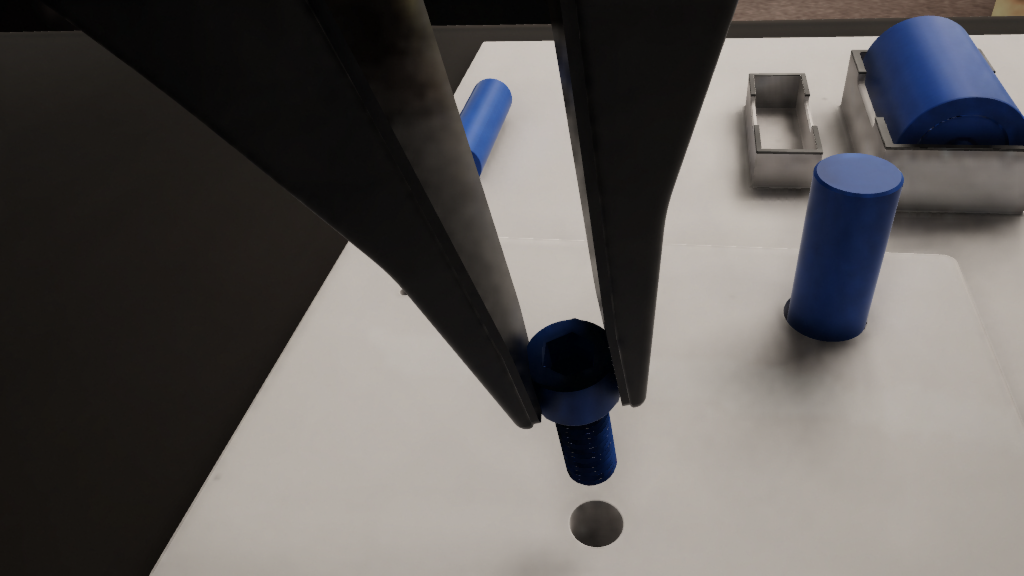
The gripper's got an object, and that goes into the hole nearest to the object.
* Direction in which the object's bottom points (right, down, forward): [0.18, 0.69, 0.71]
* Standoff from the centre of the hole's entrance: 1.6 cm
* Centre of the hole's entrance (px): (596, 522)
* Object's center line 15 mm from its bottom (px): (580, 410)

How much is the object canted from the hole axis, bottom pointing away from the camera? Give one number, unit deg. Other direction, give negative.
7

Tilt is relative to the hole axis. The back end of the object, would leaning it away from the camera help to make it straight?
Yes

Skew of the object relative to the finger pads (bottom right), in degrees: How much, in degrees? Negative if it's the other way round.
-3

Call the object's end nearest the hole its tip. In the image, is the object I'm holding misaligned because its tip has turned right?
Yes

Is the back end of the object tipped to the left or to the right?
left
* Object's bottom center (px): (591, 464)
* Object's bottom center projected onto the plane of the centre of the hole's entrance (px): (593, 522)
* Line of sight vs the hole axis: 34°
